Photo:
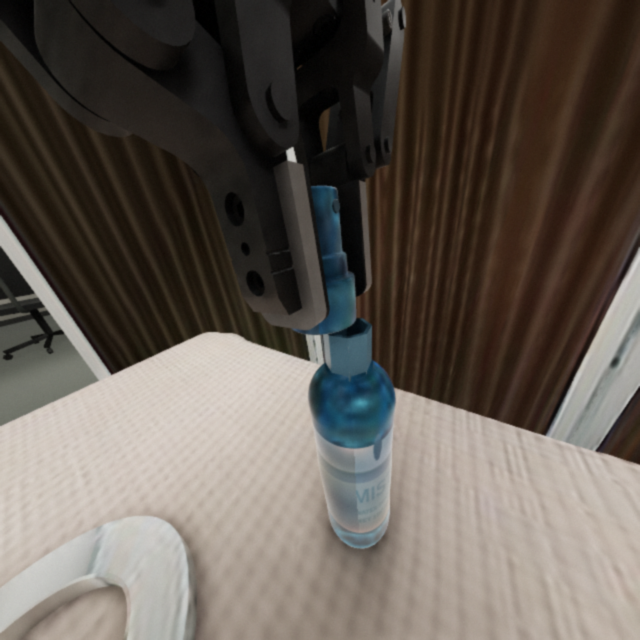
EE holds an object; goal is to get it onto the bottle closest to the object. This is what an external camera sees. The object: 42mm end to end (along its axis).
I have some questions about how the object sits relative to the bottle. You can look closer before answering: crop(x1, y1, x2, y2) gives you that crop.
crop(220, 240, 380, 400)
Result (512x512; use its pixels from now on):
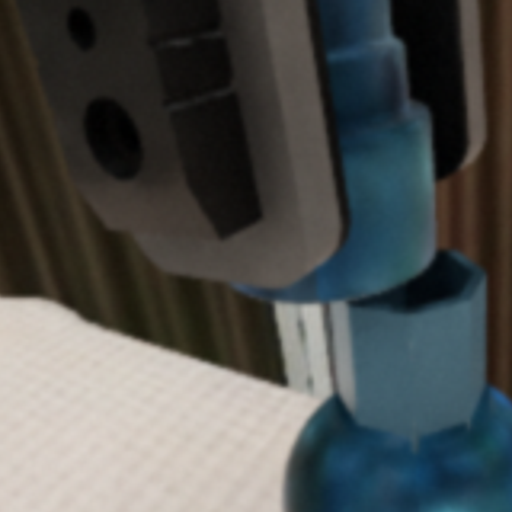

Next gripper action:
Move the object 8.8 mm right and 2.1 mm to the far side. Then push it straight on.

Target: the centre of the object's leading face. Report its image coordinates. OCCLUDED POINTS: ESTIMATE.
(329, 259)

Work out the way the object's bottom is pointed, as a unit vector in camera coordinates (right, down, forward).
[0.09, 0.92, 0.39]

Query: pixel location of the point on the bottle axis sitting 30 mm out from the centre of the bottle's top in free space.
(390, 12)

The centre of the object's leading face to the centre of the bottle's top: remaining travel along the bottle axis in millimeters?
3.8 mm

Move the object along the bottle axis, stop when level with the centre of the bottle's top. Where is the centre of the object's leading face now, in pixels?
(332, 288)
